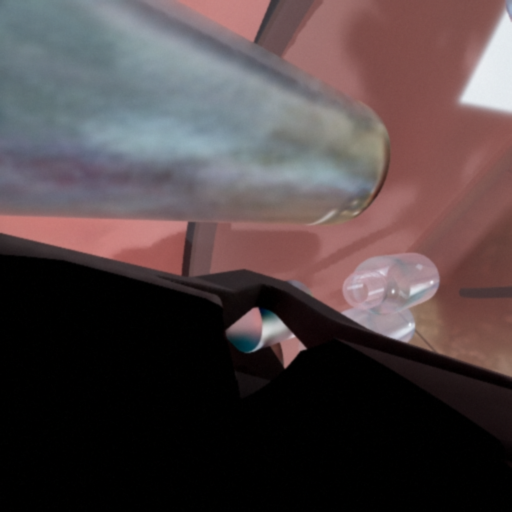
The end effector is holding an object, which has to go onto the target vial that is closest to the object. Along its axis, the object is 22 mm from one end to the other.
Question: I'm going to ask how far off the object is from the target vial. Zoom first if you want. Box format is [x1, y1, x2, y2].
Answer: [170, 170, 390, 390]
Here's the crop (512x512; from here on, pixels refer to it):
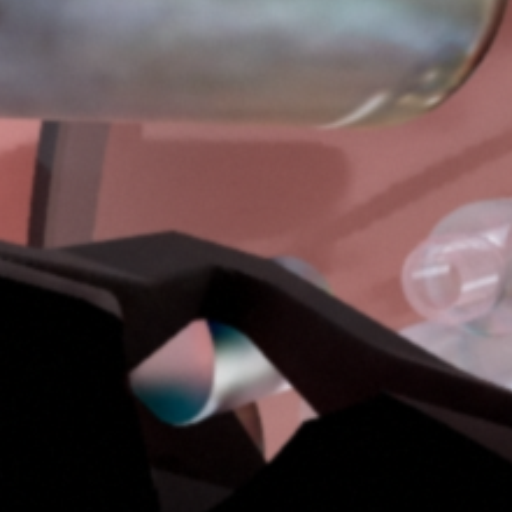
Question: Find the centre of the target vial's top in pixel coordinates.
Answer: x=436, y=282
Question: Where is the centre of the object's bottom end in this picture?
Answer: x=289, y=319
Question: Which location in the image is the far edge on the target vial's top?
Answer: x=402, y=290
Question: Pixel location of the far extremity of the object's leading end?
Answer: x=245, y=330
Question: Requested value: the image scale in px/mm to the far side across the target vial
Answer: 5.9
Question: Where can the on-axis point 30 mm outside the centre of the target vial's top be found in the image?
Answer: x=315, y=311
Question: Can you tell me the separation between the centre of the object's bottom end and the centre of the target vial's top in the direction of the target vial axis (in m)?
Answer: 0.0296 m
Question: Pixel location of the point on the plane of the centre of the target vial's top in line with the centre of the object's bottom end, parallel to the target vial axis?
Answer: x=409, y=289
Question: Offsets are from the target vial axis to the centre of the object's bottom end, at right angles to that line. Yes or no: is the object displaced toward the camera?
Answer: No
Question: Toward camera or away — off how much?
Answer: 4.8 mm away from the camera.
